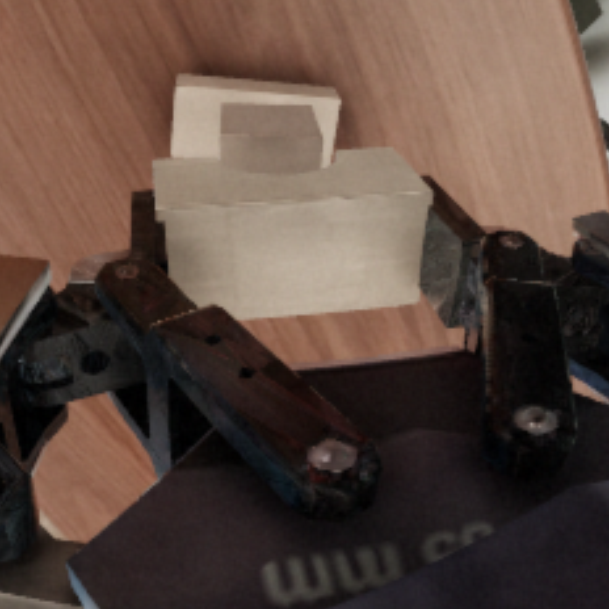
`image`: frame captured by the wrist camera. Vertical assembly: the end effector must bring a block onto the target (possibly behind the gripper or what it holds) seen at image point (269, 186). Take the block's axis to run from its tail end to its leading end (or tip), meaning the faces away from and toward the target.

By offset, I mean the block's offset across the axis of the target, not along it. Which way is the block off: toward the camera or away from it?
Toward the camera, 3.5 mm.
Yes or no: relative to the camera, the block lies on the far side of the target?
No
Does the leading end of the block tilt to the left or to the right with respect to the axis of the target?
Left
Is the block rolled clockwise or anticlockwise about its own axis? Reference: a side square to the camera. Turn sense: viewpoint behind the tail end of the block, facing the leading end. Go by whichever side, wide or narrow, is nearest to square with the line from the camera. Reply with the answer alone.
Clockwise
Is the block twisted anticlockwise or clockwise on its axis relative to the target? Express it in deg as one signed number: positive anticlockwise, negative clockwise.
2
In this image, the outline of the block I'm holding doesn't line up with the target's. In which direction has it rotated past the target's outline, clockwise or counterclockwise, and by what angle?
Counterclockwise, 2°.
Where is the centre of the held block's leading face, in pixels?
(275, 206)
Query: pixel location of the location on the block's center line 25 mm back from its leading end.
(295, 252)
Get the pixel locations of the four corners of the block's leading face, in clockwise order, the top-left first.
(152, 158), (392, 146), (383, 247), (157, 262)
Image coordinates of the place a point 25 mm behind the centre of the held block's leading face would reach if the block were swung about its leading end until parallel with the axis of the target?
(281, 256)
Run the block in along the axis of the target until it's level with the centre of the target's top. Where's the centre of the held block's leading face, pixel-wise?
(271, 174)
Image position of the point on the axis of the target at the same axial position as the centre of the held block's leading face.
(273, 218)
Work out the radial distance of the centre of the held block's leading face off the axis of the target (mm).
3.7 mm
